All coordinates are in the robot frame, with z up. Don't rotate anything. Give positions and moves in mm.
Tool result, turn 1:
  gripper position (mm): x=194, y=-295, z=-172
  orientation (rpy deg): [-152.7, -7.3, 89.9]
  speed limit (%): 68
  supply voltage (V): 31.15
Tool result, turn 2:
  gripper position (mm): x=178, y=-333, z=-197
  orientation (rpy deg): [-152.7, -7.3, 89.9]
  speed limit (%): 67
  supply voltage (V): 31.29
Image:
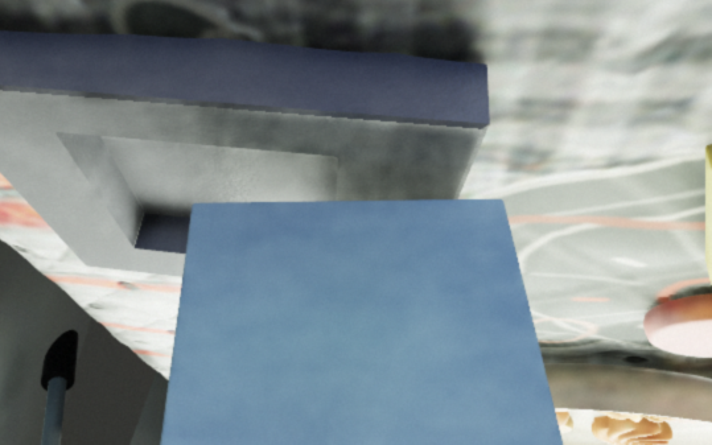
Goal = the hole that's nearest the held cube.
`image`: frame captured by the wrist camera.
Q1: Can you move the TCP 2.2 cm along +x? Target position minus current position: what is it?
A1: x=22, y=0, z=0
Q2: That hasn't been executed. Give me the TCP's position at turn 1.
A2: x=194, y=-295, z=-172
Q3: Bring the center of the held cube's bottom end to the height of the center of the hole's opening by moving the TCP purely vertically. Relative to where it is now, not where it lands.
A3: x=0, y=0, z=-13
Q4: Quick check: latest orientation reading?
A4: [-152.7, -7.3, 89.9]
